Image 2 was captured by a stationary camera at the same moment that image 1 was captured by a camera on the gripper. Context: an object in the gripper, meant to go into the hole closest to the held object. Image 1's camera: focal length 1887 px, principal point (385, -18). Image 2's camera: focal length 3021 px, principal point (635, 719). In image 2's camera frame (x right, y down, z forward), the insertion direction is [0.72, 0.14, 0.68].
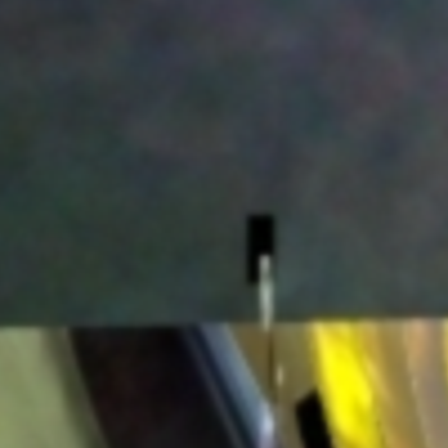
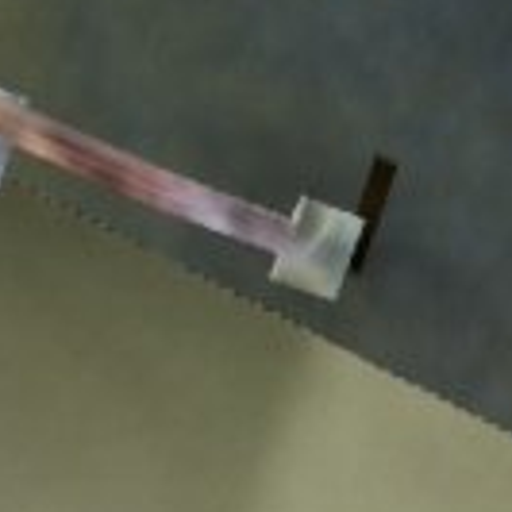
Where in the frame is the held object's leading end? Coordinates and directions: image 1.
(265, 280)
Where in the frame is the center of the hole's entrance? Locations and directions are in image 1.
(261, 249)
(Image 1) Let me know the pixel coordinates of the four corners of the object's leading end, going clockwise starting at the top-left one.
(261, 254), (269, 254), (270, 305), (261, 305)
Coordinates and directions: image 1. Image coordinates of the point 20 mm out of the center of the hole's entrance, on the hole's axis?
(263, 338)
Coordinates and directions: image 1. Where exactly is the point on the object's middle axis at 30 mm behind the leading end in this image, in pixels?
(269, 409)
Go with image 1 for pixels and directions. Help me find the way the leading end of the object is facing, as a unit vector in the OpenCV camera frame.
[-0.07, -0.33, 0.94]
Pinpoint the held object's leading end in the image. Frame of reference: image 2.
(347, 259)
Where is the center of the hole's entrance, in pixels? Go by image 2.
(367, 215)
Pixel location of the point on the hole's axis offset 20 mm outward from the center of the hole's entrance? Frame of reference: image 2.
(167, 150)
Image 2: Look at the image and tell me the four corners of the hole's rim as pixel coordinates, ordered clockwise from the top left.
(375, 157), (397, 166), (359, 274), (338, 264)
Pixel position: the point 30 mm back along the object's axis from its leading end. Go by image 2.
(43, 140)
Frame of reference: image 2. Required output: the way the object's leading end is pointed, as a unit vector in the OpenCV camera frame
[0.69, 0.19, 0.69]
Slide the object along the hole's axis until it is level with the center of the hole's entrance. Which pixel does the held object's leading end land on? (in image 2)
(355, 262)
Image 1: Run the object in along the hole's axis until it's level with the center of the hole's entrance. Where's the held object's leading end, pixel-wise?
(265, 276)
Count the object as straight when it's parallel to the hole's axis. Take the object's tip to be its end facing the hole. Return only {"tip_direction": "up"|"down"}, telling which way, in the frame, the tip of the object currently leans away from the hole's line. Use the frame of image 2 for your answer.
{"tip_direction": "down"}
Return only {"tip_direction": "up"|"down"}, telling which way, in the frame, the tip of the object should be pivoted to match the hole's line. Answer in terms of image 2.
{"tip_direction": "up"}
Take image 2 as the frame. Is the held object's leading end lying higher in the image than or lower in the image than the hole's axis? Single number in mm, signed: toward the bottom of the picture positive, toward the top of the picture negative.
3.9
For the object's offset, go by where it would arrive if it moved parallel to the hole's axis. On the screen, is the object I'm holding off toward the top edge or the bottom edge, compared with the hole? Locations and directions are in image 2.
bottom
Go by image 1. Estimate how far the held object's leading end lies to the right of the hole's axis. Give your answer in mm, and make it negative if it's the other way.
0.4
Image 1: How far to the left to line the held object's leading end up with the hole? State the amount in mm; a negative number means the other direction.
0.4
